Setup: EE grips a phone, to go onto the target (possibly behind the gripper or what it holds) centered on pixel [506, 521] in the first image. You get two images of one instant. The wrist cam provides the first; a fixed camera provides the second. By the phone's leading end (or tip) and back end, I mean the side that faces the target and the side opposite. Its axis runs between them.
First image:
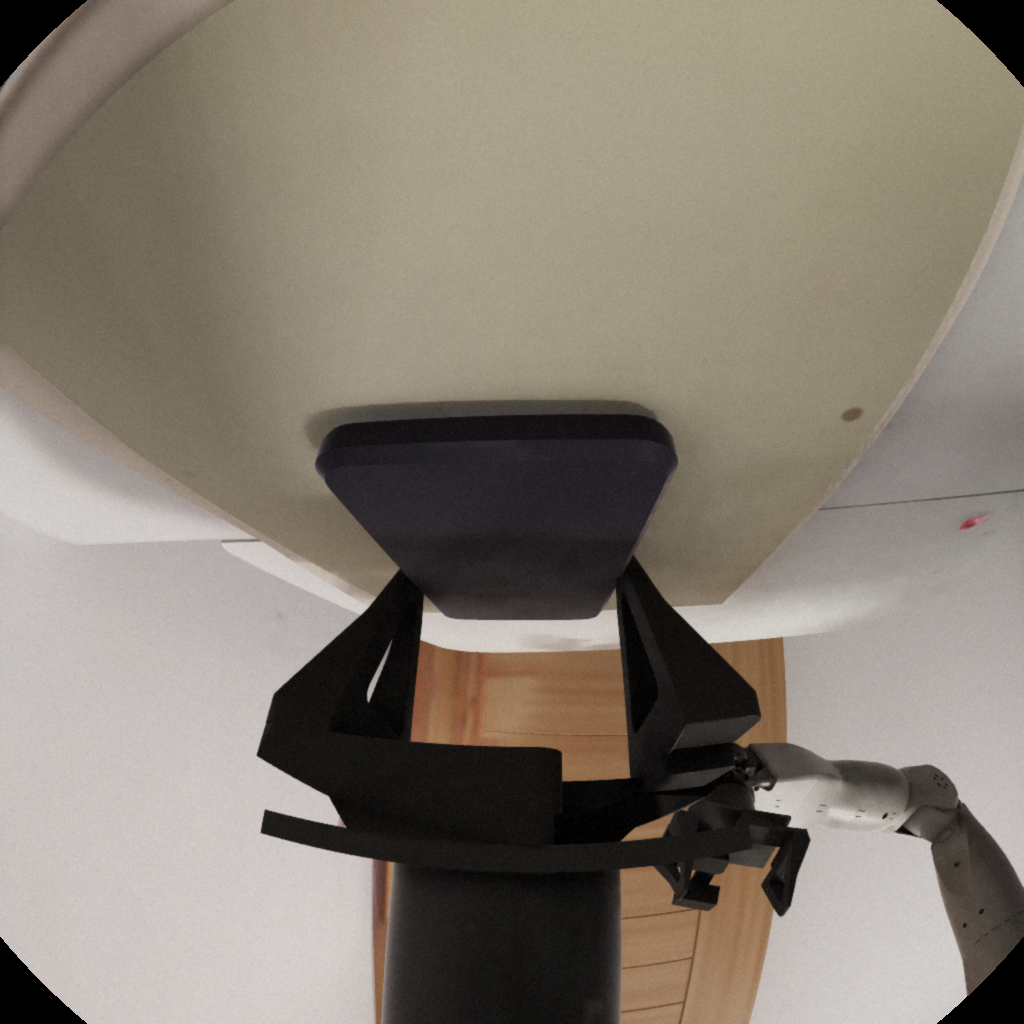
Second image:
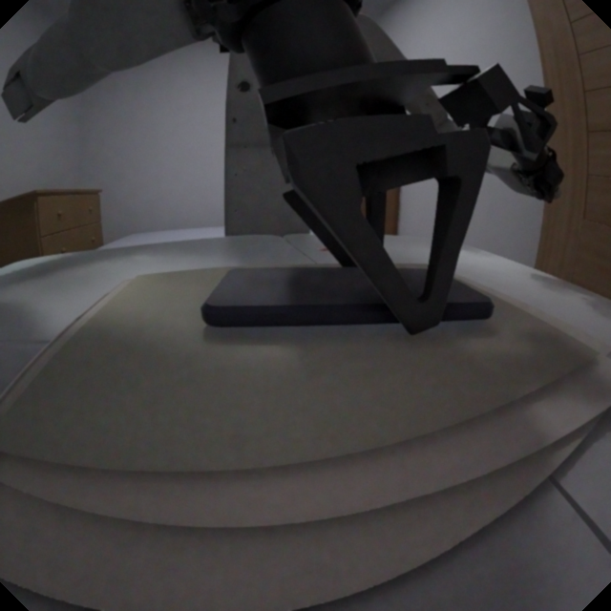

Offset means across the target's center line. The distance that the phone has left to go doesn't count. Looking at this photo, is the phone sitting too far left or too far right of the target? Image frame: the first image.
It's sitting too far right.
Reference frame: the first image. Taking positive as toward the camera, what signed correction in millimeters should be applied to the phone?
+13 mm
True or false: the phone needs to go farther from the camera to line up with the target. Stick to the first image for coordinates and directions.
False
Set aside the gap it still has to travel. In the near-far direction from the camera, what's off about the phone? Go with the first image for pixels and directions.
It's too far from the camera.
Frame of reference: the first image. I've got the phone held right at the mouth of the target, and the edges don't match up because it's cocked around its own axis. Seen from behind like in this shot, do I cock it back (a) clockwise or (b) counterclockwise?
b
